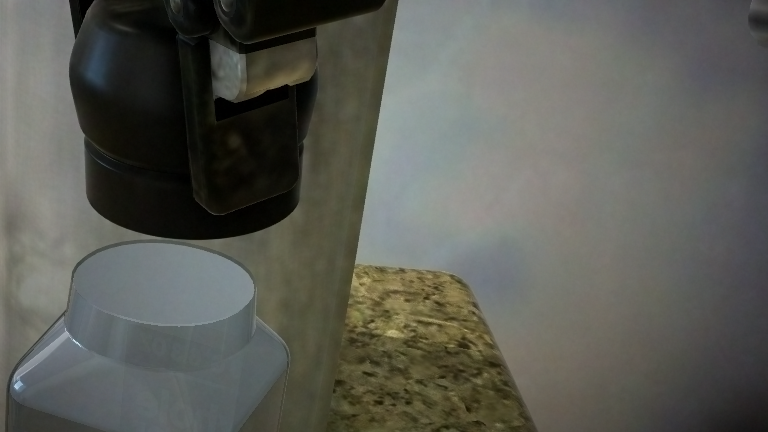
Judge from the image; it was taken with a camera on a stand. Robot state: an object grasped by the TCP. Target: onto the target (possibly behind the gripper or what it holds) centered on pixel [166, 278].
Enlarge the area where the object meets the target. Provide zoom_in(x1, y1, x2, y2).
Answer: zoom_in(20, 82, 370, 432)
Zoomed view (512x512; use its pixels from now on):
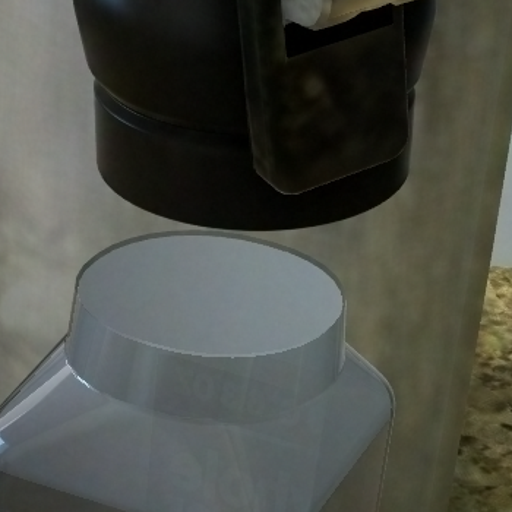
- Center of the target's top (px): (213, 287)
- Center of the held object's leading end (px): (256, 160)
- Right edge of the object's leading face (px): (411, 166)
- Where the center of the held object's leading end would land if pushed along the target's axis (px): (242, 288)
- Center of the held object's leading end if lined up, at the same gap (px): (226, 159)
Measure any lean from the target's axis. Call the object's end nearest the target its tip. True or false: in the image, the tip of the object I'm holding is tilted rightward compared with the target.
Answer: True
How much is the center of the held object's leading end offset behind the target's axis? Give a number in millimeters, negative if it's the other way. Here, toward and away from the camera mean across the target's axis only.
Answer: 0.6
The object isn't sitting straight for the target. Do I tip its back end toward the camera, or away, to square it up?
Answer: Away
